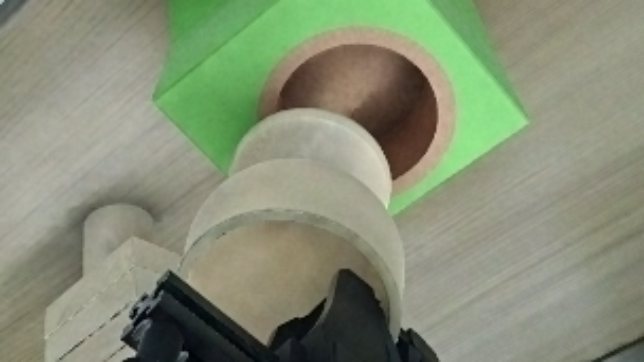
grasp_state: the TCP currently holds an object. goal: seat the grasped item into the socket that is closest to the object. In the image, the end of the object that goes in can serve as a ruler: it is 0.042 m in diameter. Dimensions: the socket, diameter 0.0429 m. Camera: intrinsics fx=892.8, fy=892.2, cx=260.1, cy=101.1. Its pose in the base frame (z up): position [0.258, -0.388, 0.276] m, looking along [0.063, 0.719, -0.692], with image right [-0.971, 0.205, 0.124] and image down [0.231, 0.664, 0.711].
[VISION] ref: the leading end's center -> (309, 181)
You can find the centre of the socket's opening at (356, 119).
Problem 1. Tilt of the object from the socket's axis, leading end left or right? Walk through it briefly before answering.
Leading end at (309, 181)
50 mm back along its center line: (289, 292)
If it were straight, that would be at (310, 303)
The difference has a component of 20.1 px left
At about 4.8 px/mm, that's 20.1 / 4.8 = 4.2 mm
Its tail end leans asin(4.2 / 50) = 5° that way, so its leading end points right
Answer: Right
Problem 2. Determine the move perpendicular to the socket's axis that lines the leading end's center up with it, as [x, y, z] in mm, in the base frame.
[-14.7, -9.2, -2.4]
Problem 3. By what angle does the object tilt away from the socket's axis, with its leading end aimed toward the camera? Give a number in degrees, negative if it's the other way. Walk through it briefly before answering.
Leading end at (309, 181)
50 mm back along its center line: (289, 292)
If it were straight, that would be at (310, 303)
The difference has a component of 11.5 px toward the camera
At about 3.89 px/mm, that's 11.5 / 3.89 = 3.0 mm
Its tail end leans asin(3.0 / 50) = 3° that way, so its leading end points away from the camera
Answer: -3
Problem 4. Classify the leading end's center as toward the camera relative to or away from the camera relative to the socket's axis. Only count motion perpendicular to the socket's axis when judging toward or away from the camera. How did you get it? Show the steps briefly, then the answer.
Leading end at (309, 181), socket at (356, 119)
Gap along the axis ≈ 11.6 mm
Pushed straight in, it lands at (309, 159)
Its miss has a component of 38.0 px away from the camera
Scale that way ≈ 3.3 px/mm
Offset = 38.0 / 3.3 = 11.5 mm
Answer: Away
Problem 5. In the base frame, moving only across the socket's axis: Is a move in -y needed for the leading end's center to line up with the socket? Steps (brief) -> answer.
Move right ≈ 13.2 mm, along [-0.98, 0.11, 0.13]
Move away from the camera ≈ -11.5 mm, along [0.15, 0.92, 0.36]
y: 13.2 × 0.11 + -11.5 × 0.92 = -9.1 mm
Answer: Yes
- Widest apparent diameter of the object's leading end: 162 px
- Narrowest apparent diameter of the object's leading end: 143 px
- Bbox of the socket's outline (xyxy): [275, 43, 437, 188]
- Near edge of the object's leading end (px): (304, 106)
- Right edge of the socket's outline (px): (438, 114)
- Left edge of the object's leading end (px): (229, 182)
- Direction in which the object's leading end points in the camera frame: [0.13, -0.38, 0.92]
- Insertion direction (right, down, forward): [0.04, -0.43, 0.90]
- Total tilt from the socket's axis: 6 degrees
